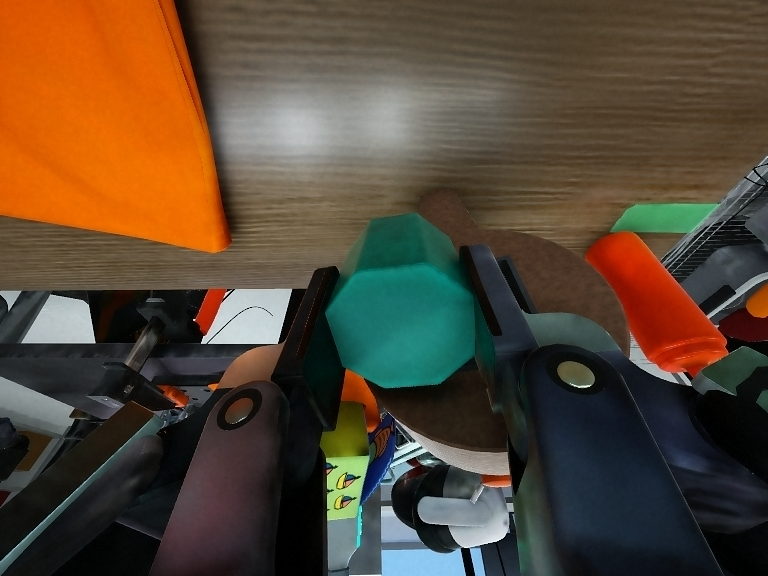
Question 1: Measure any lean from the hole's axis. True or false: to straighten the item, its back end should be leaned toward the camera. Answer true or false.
true
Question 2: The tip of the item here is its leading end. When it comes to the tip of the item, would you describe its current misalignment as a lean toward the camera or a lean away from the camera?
Toward
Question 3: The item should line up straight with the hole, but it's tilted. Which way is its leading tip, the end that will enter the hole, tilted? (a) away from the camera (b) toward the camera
b
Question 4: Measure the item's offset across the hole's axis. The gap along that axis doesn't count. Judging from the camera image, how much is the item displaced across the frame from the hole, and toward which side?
24.0 mm toward the left
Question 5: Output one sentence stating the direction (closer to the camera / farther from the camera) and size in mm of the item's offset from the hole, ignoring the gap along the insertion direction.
The item is 13.9 mm closer to the camera.
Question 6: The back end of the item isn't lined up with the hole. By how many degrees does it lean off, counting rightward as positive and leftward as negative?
+9.8°
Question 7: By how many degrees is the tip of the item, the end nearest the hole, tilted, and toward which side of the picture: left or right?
9.8° to the left
